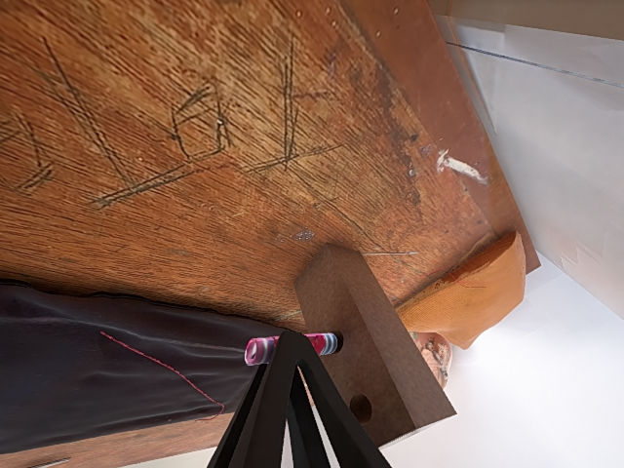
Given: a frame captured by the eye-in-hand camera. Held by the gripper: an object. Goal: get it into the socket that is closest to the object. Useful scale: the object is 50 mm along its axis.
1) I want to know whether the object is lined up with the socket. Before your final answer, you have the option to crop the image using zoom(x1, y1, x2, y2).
zoom(220, 270, 370, 420)
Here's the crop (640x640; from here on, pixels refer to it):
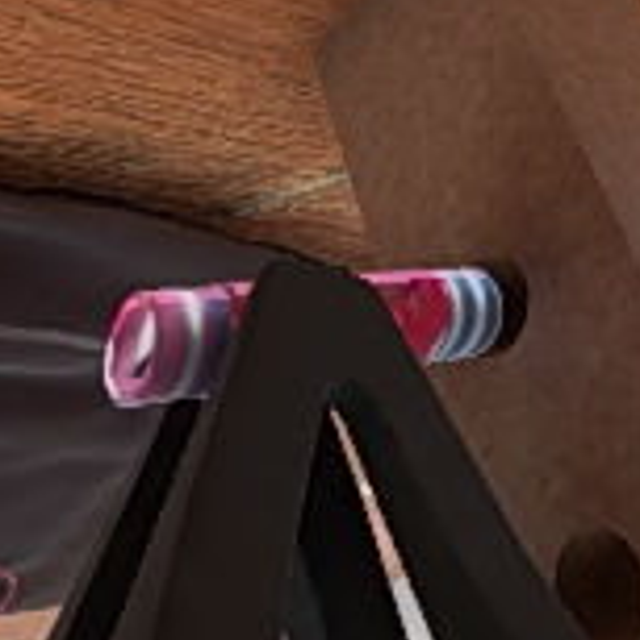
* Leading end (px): (471, 310)
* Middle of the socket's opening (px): (490, 305)
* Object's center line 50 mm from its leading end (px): (129, 349)
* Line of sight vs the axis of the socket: 47°
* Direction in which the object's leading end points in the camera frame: [0.77, 0.18, 0.62]
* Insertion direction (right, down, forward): [0.79, 0.23, 0.57]
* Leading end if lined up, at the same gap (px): (472, 305)
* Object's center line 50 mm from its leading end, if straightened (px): (124, 316)
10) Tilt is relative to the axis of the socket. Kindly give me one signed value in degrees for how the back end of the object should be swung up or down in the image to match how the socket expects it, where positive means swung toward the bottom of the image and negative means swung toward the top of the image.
-4°
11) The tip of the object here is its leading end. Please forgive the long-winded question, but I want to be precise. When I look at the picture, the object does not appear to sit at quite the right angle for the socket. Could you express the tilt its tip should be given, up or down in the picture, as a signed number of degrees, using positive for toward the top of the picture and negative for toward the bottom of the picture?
-4°
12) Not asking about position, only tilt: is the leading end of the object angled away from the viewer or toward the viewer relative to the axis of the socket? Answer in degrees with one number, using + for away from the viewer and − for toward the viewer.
+2
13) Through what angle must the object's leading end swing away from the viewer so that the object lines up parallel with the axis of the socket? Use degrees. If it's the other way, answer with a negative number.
-2
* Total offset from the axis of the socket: 1 mm
